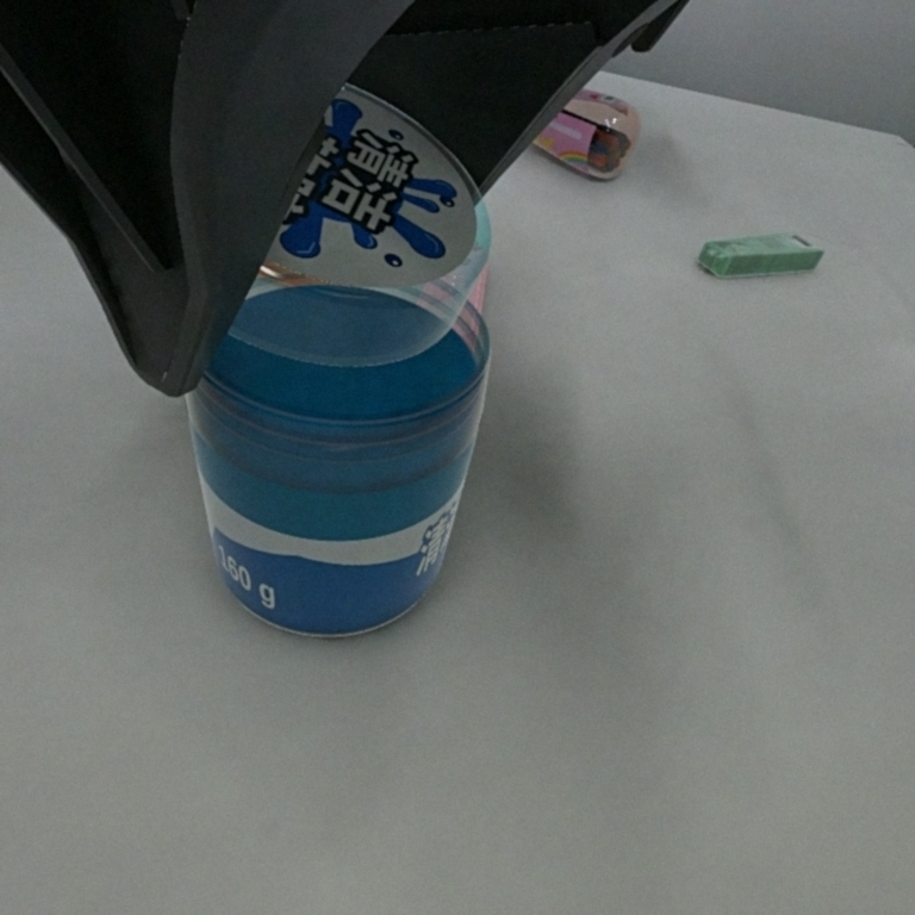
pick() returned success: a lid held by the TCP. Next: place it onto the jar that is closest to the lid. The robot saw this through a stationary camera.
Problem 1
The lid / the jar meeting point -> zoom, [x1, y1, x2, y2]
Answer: [0, 100, 570, 670]
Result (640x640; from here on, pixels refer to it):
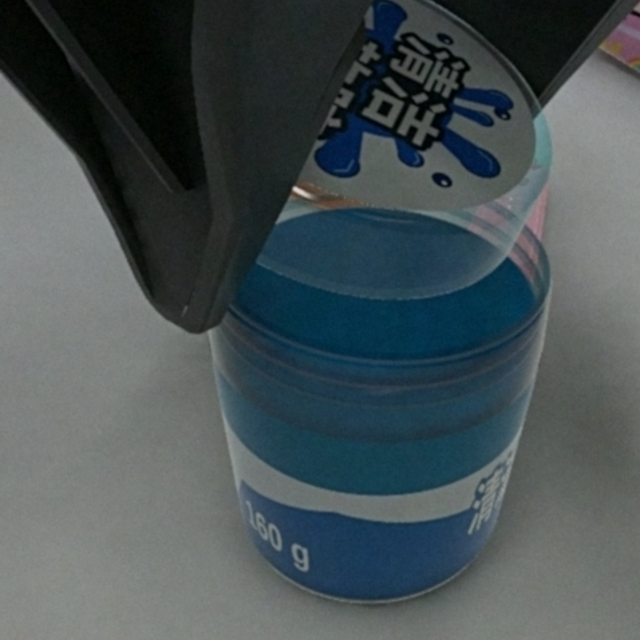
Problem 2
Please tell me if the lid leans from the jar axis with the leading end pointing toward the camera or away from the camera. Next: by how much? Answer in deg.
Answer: Away, 12°
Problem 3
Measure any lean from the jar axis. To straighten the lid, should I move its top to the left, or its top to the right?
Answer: Top to the left
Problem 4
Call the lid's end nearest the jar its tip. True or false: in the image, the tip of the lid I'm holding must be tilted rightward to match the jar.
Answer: True
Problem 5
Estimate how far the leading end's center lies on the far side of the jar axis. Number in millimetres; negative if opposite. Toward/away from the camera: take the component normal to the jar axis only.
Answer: 7.2
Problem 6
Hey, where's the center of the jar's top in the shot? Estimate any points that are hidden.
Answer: (386, 247)
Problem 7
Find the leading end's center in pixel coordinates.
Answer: (351, 155)
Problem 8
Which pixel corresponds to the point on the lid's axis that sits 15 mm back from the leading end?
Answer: (371, 82)
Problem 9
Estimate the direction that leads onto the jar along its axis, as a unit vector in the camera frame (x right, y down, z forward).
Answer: [-0.16, 0.71, 0.69]
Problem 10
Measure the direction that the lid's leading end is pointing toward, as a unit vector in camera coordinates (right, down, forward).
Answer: [-0.39, 0.52, 0.76]
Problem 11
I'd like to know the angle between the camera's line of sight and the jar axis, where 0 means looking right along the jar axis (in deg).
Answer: 57°
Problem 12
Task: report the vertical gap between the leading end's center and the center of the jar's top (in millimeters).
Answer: 13.9 mm
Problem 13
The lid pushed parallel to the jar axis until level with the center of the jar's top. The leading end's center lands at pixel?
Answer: (350, 223)
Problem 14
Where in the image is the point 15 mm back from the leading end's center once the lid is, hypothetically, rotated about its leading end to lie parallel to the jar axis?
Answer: (352, 68)
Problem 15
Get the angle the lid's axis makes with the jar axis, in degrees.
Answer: 17°
